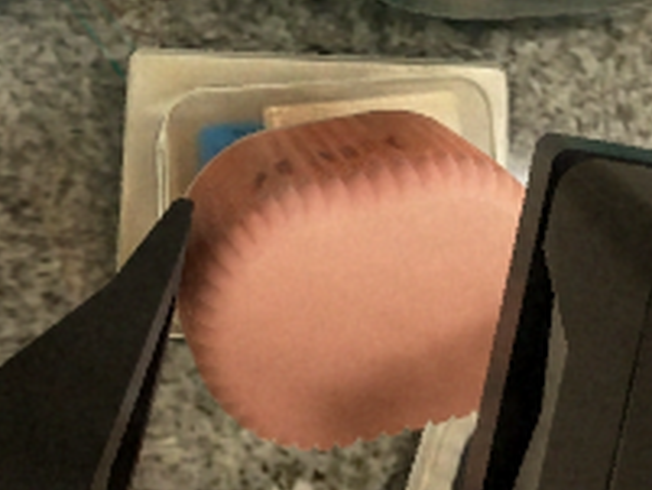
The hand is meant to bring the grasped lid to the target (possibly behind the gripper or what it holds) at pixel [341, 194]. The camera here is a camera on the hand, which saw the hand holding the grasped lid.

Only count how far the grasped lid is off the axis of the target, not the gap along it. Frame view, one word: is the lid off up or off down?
down
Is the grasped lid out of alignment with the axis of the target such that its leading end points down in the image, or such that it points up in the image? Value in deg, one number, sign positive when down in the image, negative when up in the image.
-9
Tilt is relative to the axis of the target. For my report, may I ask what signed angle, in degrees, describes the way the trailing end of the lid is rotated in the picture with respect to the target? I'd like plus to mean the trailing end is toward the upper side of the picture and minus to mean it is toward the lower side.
-9°
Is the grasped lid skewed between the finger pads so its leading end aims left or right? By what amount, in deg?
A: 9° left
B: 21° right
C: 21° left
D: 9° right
A
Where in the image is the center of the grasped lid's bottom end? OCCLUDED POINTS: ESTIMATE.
(336, 238)
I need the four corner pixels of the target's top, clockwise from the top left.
(166, 87), (492, 75), (509, 296), (172, 325)
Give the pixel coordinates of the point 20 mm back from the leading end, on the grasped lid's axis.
(362, 266)
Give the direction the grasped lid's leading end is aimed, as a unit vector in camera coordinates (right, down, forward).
[-0.22, 0.00, 0.98]
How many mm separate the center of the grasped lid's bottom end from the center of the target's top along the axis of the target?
Unclear when looking along the axis: about 7 to 31 mm. A side view would help.
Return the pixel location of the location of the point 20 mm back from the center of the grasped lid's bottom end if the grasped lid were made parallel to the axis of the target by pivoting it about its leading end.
(360, 248)
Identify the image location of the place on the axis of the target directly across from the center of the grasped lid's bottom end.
(368, 200)
